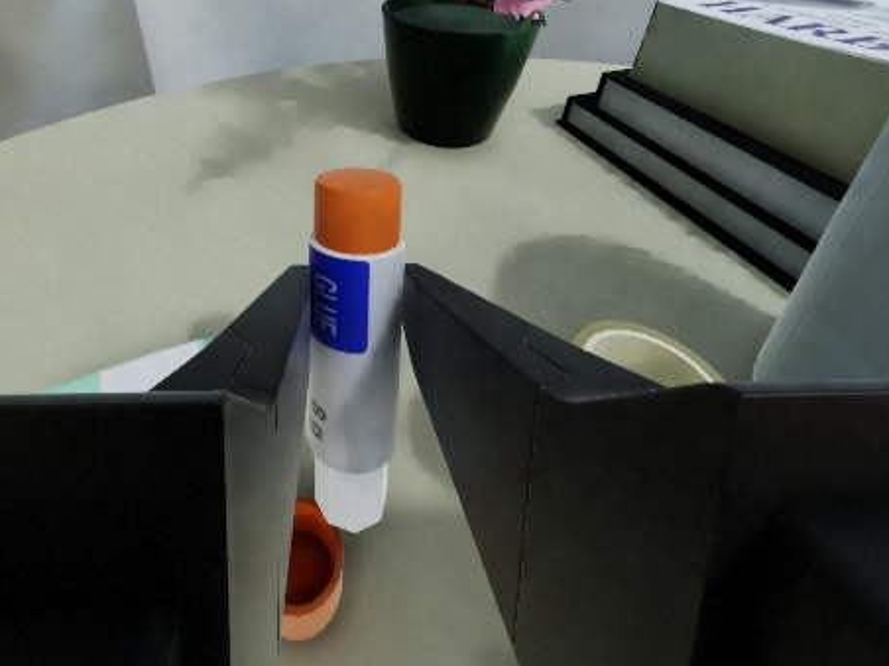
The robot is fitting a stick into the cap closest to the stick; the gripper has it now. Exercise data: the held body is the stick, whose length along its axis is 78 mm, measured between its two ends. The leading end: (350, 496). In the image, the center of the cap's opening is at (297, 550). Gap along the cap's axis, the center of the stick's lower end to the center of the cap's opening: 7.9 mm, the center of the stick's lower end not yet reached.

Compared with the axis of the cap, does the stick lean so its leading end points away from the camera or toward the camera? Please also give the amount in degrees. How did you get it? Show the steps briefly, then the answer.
If it were straight, the stick would be seen about 21° from end-on
It's seen about 42° from end-on
Its top leans 42 - 21 = 21° away from the camera, so its leading end points toward the camera
Answer: 21° toward
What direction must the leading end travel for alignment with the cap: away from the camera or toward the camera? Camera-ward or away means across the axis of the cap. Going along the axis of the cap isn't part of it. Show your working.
Leading end at (350, 496), cap at (297, 550)
Gap along the axis ≈ 7.9 mm
Pushed straight in, it lands at (349, 510)
Its miss has a component of 41.6 px away from the camera
Scale that way ≈ 5.31 px/mm
Offset = 41.6 / 5.31 = 7.8 mm
Answer: Toward
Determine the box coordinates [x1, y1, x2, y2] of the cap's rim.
[257, 502, 336, 606]
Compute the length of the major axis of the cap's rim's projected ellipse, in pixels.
104
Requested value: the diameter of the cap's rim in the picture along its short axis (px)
79
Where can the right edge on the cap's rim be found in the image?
(336, 551)
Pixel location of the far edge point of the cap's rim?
(299, 502)
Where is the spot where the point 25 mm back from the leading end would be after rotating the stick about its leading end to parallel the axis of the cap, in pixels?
(354, 442)
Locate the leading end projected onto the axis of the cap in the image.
(296, 536)
